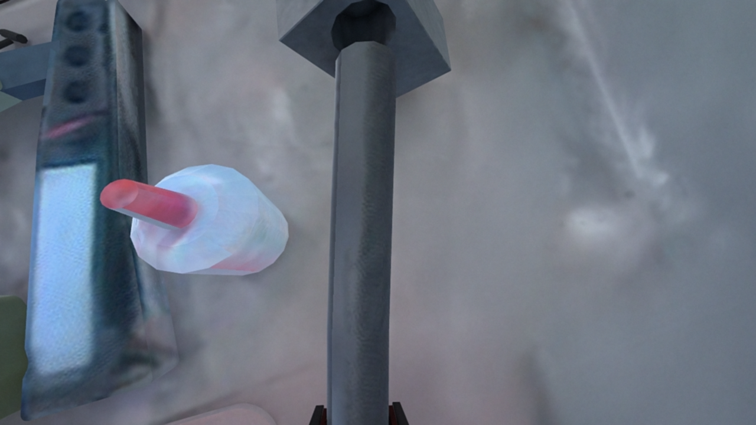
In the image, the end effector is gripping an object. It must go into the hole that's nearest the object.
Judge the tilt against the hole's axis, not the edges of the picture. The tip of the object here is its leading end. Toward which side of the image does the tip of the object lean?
Right
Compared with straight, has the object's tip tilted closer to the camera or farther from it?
Closer to the camera.
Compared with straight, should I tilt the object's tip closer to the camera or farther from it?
Farther from the camera.
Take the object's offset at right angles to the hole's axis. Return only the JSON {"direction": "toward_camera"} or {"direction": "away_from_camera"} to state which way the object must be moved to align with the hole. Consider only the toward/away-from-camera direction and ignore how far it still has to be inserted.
{"direction": "toward_camera"}
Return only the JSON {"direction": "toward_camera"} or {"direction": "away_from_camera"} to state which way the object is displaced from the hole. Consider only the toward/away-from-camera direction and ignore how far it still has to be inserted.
{"direction": "away_from_camera"}
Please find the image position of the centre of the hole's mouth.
[363, 32]
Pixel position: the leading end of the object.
[366, 64]
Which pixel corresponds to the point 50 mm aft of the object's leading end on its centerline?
[364, 146]
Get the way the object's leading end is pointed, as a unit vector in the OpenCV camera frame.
[0.02, -1.00, 0.07]
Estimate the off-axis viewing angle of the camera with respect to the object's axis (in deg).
55°
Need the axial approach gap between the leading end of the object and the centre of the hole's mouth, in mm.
16.9 mm
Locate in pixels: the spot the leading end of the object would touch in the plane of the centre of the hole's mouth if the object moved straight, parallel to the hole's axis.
[363, 38]
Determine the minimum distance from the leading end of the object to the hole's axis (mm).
4.3 mm
